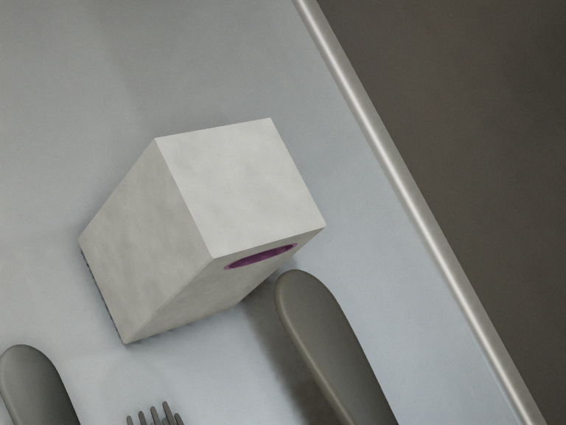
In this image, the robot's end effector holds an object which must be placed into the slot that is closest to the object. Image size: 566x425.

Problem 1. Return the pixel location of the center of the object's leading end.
(286, 270)
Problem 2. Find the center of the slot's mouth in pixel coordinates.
(260, 256)
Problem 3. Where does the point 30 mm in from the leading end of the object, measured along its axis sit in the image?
(340, 372)
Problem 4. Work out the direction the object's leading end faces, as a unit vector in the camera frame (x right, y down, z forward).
[-0.46, -0.86, 0.24]
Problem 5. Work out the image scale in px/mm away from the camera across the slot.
0.8
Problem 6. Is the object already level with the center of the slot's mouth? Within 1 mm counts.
No
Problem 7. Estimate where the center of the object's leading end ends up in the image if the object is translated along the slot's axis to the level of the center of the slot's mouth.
(275, 249)
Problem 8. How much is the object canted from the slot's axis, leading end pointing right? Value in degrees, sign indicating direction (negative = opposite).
-1.0
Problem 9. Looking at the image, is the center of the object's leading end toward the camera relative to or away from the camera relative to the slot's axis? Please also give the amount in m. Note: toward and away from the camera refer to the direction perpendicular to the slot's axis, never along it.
0.000 m
